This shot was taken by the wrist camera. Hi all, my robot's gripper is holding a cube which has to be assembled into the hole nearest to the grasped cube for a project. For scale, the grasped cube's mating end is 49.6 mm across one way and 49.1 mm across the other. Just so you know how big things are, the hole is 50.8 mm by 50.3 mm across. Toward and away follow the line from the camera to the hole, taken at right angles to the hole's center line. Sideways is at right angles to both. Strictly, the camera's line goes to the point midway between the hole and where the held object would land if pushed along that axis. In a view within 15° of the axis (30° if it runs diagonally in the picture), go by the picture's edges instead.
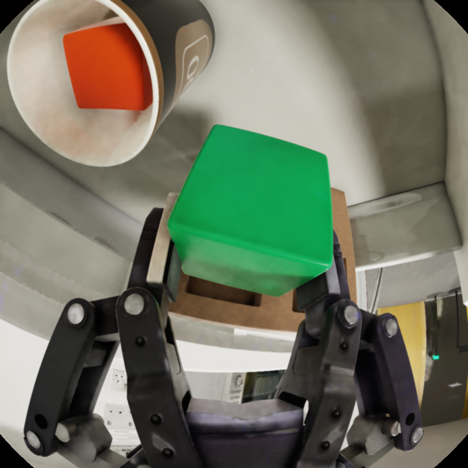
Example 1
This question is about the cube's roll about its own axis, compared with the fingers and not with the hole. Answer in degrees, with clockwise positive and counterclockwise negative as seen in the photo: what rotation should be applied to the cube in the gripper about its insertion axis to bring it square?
-10°

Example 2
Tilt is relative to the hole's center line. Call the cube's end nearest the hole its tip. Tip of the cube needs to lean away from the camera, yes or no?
No

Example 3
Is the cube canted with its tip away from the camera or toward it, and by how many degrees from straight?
Tip away from the camera, 3°

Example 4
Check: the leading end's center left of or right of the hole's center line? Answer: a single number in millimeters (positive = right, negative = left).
0.6

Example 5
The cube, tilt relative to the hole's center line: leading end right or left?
Right

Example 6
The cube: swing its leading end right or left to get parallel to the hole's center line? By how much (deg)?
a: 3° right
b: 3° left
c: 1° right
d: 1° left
b

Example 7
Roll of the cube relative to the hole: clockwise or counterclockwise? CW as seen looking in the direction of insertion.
Clockwise
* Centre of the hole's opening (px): (229, 264)
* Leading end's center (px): (241, 241)
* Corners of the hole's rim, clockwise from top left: (201, 224), (267, 239), (260, 307), (183, 292)
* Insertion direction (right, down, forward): [-0.19, 0.46, 0.87]
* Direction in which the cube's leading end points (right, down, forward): [-0.12, 0.44, 0.89]
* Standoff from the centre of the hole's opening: 36.1 mm
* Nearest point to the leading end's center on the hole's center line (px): (240, 241)
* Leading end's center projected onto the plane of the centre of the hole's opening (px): (229, 264)
